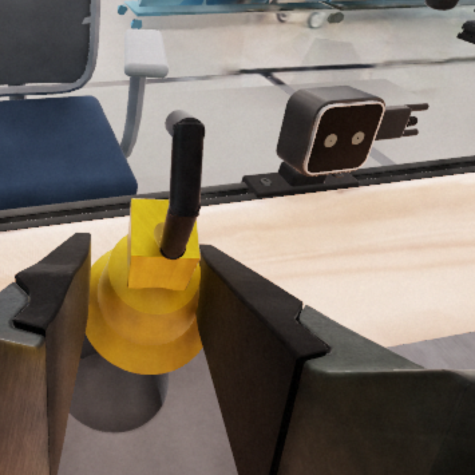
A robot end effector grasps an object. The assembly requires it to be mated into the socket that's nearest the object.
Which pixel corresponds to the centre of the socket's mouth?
(111, 372)

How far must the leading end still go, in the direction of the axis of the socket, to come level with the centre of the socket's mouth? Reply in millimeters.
37.8 mm

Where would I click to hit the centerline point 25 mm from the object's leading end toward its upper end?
(154, 266)

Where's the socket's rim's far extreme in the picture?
(118, 324)

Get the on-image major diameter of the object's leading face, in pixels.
137

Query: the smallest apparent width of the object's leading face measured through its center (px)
129

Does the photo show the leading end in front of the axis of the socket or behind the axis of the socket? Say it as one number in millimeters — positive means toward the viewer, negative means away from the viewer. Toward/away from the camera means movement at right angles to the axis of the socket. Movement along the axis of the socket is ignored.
0.3

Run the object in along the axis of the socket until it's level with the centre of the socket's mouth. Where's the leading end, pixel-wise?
(134, 377)

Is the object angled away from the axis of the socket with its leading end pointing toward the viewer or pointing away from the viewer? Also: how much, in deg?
19.9° away

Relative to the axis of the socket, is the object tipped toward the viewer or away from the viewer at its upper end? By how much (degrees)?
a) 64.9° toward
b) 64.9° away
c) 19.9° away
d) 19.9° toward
d
